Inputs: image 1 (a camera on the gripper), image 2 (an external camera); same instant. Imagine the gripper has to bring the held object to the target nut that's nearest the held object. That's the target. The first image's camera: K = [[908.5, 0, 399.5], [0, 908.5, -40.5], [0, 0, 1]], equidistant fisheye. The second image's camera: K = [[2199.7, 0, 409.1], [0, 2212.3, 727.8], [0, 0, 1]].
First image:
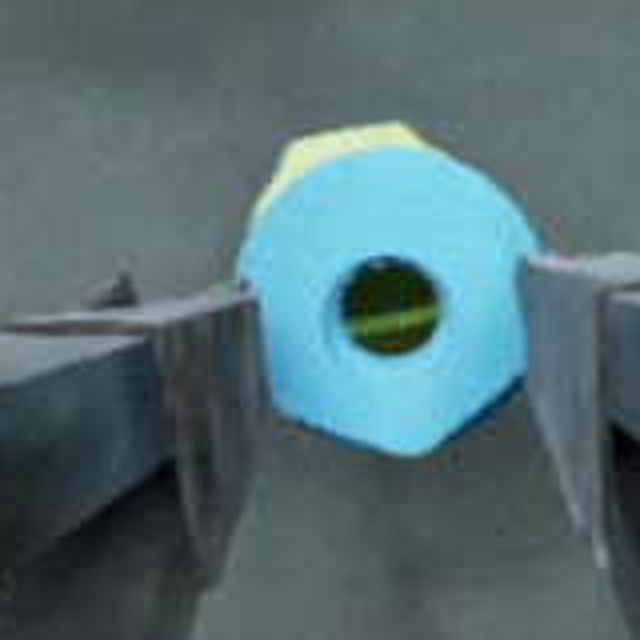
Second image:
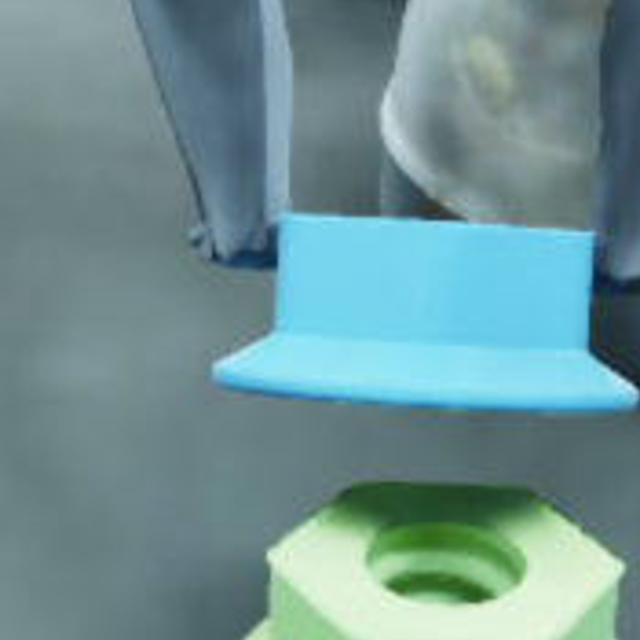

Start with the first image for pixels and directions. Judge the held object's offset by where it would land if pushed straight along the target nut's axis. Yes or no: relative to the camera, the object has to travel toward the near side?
No

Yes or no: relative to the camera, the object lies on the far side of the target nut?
No

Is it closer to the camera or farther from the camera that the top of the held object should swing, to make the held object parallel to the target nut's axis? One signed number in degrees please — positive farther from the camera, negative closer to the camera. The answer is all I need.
23

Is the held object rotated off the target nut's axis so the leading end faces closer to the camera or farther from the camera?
Farther

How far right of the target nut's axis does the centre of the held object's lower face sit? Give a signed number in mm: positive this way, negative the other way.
0.5
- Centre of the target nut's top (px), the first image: (362, 220)
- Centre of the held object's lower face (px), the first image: (390, 302)
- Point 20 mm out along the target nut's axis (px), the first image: (343, 154)
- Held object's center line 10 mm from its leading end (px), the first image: (388, 316)
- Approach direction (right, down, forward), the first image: [0.06, 0.59, 0.81]
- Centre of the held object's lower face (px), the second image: (424, 397)
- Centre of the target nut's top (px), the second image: (445, 559)
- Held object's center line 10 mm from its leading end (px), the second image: (431, 270)
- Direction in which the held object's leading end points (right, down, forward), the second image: [-0.06, 0.98, 0.20]
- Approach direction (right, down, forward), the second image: [-0.05, 0.83, 0.56]
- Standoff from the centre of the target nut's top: 7.5 mm
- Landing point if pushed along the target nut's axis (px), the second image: (420, 479)
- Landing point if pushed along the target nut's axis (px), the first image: (394, 317)

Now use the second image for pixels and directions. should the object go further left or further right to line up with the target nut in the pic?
further right

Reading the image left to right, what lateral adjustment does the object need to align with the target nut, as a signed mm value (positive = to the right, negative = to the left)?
+2.4 mm
